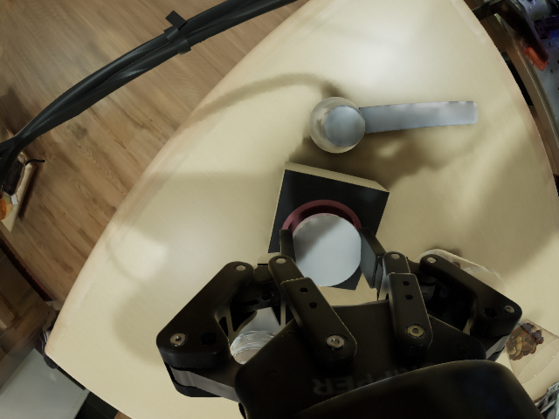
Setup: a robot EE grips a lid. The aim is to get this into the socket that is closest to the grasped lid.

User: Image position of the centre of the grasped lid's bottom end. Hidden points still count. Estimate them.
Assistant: [323, 246]

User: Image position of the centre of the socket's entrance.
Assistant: [322, 239]

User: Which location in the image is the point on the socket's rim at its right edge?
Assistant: [357, 229]

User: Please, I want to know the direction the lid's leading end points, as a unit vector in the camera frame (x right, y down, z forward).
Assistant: [0.01, -0.05, 1.00]

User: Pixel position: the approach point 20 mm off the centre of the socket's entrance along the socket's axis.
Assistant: [325, 253]

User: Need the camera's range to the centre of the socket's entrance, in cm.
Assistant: 18.8 cm

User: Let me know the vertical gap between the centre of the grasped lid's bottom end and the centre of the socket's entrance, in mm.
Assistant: 9.3

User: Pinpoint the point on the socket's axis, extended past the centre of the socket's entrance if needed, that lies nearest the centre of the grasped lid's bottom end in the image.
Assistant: [323, 245]

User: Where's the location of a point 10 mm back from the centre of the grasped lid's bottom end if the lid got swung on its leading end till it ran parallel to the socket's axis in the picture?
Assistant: [325, 253]

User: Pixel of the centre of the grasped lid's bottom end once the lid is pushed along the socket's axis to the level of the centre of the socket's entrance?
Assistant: [321, 240]

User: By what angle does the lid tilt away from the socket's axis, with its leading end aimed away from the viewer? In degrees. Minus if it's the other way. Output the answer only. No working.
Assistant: 15

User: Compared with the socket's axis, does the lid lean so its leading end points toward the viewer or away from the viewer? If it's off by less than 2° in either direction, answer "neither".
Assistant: away

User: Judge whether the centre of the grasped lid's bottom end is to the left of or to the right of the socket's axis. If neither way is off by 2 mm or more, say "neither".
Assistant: neither
